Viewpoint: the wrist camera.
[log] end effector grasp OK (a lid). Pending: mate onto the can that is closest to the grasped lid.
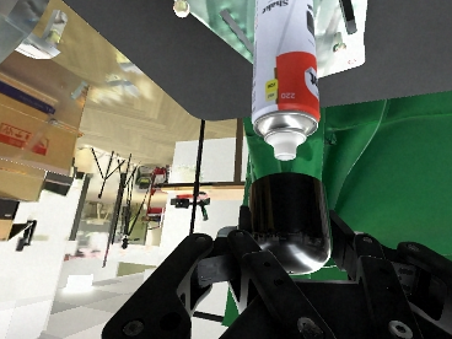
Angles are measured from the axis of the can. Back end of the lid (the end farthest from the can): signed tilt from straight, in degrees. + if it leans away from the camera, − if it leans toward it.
-17°

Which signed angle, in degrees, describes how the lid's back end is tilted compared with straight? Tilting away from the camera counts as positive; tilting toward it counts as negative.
-17°

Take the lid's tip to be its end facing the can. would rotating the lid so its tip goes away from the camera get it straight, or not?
no

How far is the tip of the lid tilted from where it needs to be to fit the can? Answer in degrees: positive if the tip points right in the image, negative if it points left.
-2°

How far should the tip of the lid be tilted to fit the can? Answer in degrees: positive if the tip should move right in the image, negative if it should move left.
+2°

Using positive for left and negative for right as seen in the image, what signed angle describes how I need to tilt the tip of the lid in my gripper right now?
-2°
